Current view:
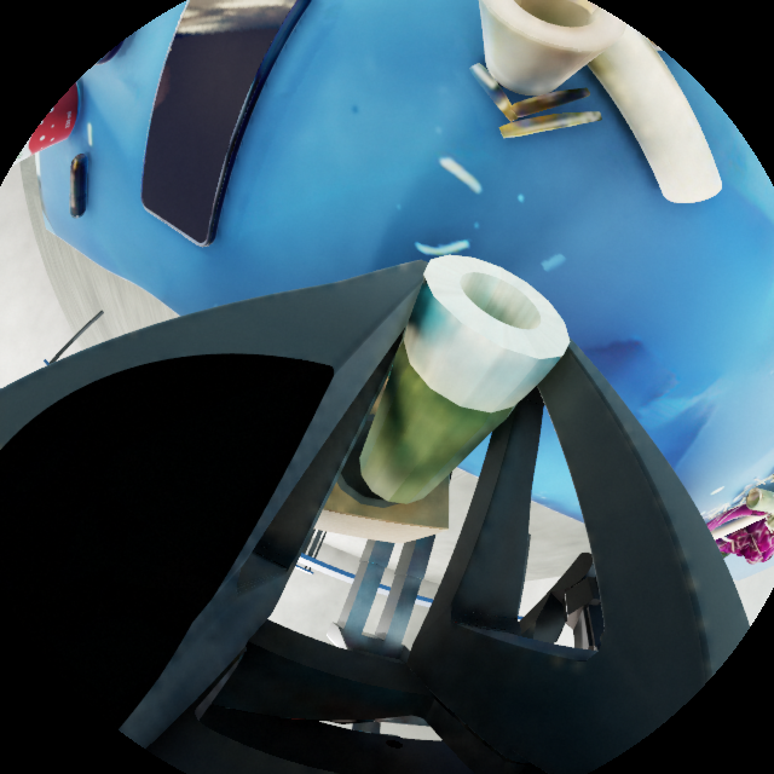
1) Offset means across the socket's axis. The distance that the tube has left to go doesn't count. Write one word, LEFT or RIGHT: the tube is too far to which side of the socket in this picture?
RIGHT
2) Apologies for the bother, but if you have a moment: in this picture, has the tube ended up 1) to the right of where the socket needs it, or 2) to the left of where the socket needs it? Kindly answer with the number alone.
1
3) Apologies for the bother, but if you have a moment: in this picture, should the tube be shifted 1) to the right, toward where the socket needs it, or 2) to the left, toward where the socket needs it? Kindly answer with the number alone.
2
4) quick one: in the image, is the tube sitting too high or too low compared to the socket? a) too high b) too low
b
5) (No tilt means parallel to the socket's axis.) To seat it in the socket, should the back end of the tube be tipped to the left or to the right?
right
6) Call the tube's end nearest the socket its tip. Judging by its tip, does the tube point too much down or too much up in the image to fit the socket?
down
